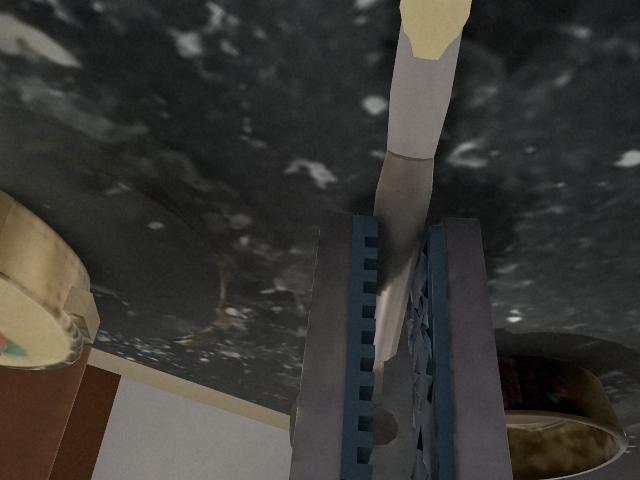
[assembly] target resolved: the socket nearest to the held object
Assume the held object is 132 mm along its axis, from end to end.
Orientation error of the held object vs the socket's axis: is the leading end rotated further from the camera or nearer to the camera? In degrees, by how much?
Nearer, 4°
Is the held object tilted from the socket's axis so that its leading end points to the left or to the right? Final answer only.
Right
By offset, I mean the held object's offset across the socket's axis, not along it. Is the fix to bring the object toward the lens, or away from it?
Toward the lens, 7.1 mm.
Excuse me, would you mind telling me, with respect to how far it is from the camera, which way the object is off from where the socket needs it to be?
Too far from the camera
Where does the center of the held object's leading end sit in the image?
[370, 390]
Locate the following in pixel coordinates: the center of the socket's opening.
[377, 426]
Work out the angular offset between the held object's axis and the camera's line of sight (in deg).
26°
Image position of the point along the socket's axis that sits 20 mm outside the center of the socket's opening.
[386, 397]
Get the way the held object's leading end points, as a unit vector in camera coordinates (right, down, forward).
[-0.01, 0.64, 0.76]
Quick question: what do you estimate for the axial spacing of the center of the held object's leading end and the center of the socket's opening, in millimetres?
3.5 mm
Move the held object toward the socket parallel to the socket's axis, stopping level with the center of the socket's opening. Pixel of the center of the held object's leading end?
[369, 395]
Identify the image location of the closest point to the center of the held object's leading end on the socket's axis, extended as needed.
[379, 421]
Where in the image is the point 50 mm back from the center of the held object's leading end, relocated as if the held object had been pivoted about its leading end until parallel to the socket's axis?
[394, 290]
